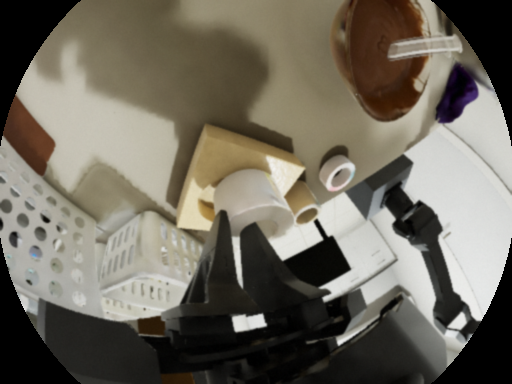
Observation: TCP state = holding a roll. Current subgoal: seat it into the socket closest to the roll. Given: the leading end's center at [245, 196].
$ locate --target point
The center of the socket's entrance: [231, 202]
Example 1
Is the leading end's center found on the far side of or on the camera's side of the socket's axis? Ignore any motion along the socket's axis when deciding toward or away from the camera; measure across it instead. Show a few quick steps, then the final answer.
Leading end at [245, 196], socket at [231, 202]
Gap along the axis ≈ 3.4 mm
Pushed straight in, it lands at [244, 193]
Its miss has a component of 4.6 px towards the camera
Scale that way ≈ 0.72 px/mm
Offset = 4.6 / 0.72 = 6.4 mm
Answer: camera's side

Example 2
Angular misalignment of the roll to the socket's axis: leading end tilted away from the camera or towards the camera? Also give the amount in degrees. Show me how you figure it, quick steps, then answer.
If it were straight, the roll would be seen about 48° from end-on
It's seen about 45° from end-on
Its rear end leans 48 - 45 = 3° towards the camera, so its leading end points away from the camera
Answer: away, 3 deg
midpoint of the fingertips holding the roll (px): [231, 216]
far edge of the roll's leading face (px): [251, 216]
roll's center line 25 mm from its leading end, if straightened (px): [253, 217]
